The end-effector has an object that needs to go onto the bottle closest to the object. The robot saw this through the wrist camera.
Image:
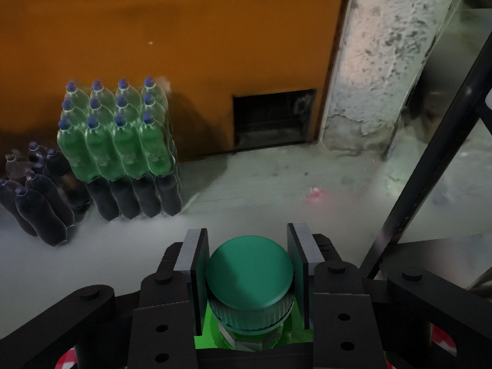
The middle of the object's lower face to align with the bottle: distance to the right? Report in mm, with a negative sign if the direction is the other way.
0
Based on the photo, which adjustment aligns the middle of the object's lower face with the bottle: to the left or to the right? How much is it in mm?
0 mm
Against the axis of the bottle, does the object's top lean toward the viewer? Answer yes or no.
no
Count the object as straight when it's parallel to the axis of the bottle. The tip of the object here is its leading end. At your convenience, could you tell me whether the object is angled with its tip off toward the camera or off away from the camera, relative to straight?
Toward
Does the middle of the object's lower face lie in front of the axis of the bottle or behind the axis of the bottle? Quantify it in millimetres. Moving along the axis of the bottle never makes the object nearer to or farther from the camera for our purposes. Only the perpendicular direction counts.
behind, 4 mm
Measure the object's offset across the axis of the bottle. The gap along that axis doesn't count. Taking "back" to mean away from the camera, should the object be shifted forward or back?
forward
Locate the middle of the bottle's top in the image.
(251, 308)
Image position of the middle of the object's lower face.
(251, 294)
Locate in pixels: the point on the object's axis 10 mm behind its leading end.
(250, 279)
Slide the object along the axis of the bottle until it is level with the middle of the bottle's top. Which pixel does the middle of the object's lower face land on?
(250, 299)
